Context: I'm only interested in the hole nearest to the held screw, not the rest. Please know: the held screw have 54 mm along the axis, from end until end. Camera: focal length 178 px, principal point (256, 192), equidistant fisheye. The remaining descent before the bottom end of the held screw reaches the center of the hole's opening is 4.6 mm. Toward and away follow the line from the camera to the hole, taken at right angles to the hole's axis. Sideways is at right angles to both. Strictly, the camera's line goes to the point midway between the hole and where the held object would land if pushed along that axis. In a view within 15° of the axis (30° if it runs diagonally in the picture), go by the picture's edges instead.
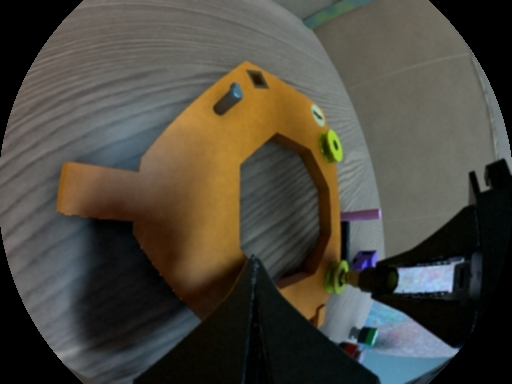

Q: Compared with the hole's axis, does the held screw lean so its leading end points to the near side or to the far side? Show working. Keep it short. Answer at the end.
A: If it were straight, the held screw would be seen about 71° from end-on
It's seen about 42° from end-on
Its rear end leans 71 - 42 = 29° to the near side, so its leading end points to the far side
Answer: far side
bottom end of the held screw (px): (344, 277)
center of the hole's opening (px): (342, 277)
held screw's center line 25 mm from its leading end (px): (364, 279)
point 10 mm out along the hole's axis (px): (351, 278)
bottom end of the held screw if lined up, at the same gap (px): (346, 278)
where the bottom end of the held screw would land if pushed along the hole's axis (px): (340, 277)
